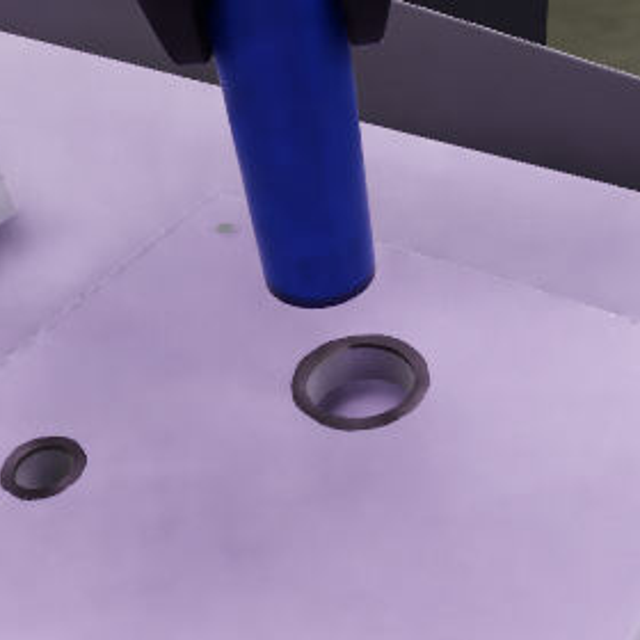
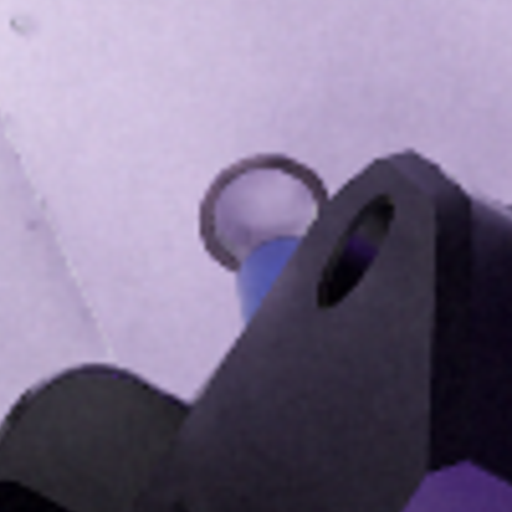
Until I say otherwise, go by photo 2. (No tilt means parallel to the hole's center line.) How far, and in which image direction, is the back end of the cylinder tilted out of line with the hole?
3° to the right
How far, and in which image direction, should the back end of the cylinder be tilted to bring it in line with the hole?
3° to the left
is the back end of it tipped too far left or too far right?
right
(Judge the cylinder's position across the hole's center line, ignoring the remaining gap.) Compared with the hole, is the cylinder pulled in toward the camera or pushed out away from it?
Pushed out
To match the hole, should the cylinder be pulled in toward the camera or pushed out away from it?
Pulled in
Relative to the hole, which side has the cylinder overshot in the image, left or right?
Right
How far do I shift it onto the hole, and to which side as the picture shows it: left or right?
1.8 mm to the left
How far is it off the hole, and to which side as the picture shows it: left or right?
1.8 mm to the right
